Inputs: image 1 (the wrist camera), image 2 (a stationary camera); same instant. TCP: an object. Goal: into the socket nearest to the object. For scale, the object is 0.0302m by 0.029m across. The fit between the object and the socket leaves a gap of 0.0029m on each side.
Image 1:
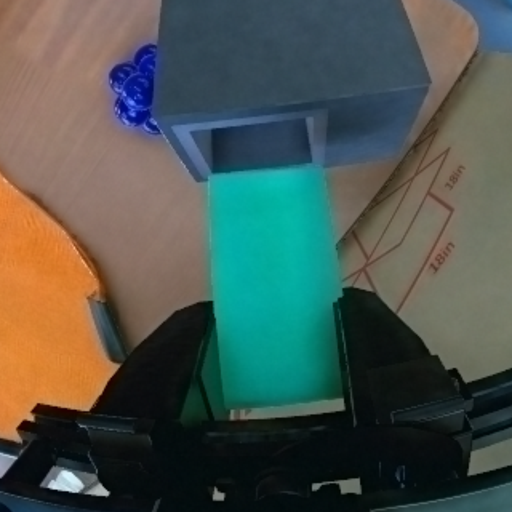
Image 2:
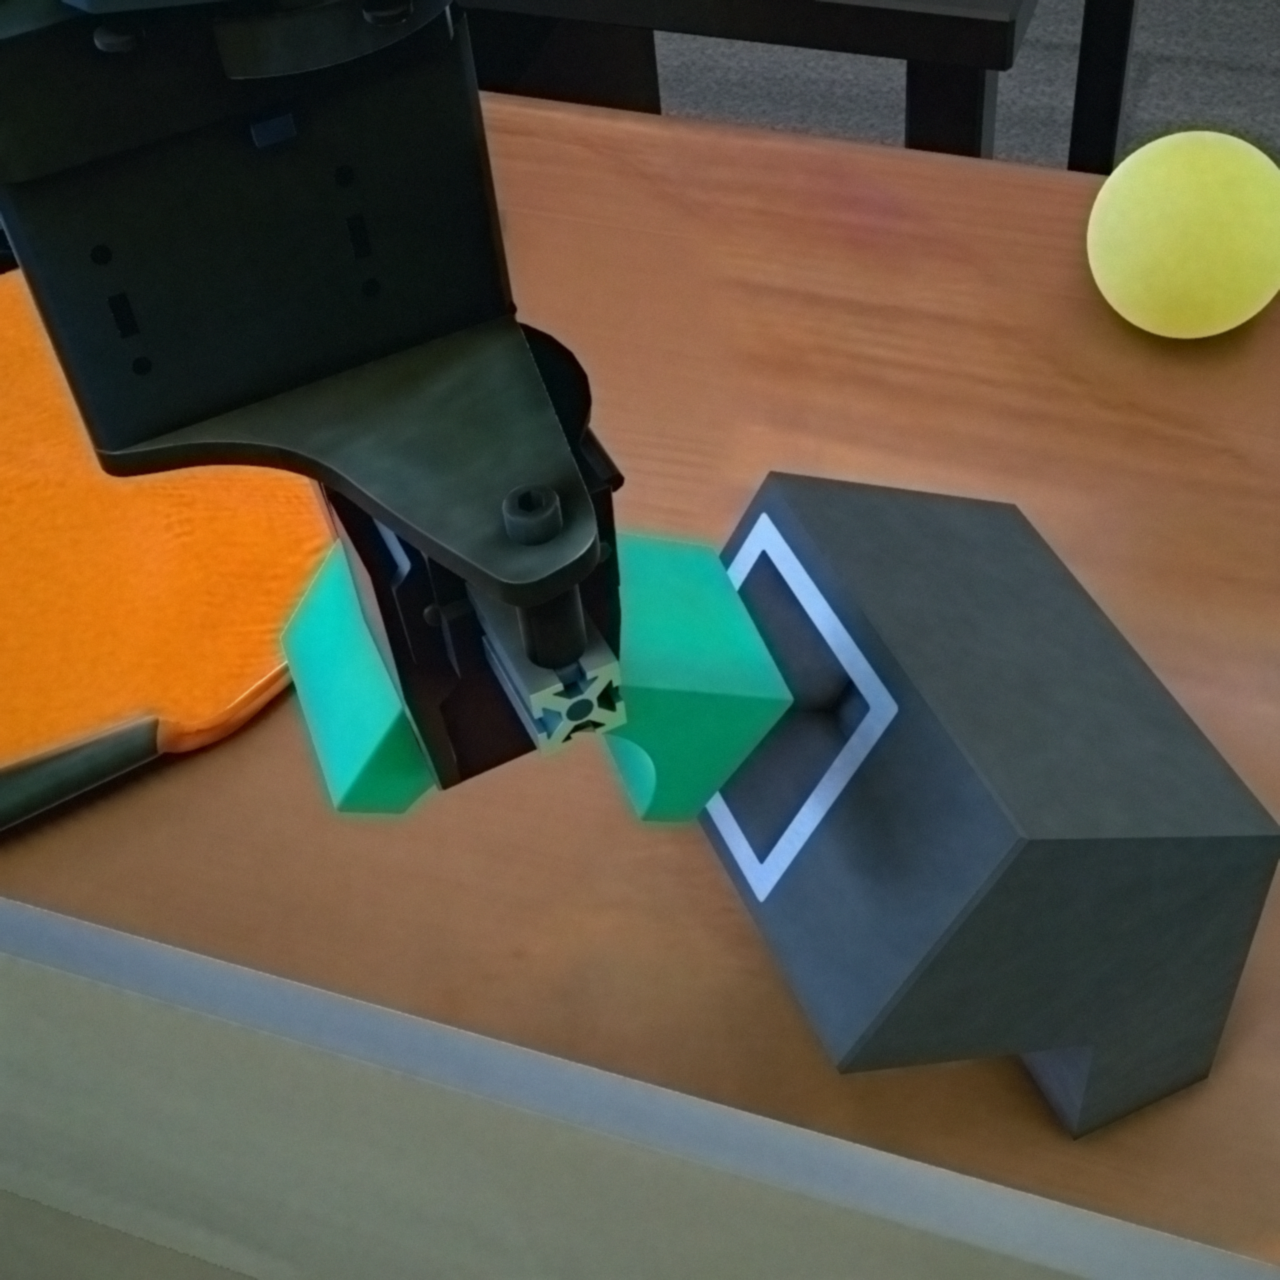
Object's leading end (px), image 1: (265, 189)
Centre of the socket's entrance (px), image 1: (256, 149)
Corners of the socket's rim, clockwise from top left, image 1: (188, 131), (313, 116), (312, 162), (212, 173)
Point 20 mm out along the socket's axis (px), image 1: (261, 208)
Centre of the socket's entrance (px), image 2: (762, 705)
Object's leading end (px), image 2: (703, 684)
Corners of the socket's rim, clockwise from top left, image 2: (763, 547), (871, 708), (761, 866), (668, 703)
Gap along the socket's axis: 16.0 mm
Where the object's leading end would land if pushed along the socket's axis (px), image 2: (785, 688)
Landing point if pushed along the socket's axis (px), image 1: (261, 140)
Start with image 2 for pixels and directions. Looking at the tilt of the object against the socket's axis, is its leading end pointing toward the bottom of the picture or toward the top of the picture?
Down
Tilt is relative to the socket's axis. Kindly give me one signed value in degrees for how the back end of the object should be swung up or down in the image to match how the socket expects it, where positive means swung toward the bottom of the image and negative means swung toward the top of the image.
+2°
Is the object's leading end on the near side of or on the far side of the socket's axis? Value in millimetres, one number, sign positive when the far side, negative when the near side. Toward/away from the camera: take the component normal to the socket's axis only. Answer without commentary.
-5.5
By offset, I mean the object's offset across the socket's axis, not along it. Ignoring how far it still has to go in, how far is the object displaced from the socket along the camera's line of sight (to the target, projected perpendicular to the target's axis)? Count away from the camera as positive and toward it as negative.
-5.5 mm
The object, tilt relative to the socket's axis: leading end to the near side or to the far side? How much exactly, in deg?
2° to the far side
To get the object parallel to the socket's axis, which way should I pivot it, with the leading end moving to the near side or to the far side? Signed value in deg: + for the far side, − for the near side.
-2
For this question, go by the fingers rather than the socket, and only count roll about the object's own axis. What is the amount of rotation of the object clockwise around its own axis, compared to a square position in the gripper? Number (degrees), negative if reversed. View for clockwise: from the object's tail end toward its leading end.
+8
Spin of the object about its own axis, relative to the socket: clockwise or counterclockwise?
Clockwise
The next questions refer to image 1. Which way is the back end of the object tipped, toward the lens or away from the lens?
Toward the lens
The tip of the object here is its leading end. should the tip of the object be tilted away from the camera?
no
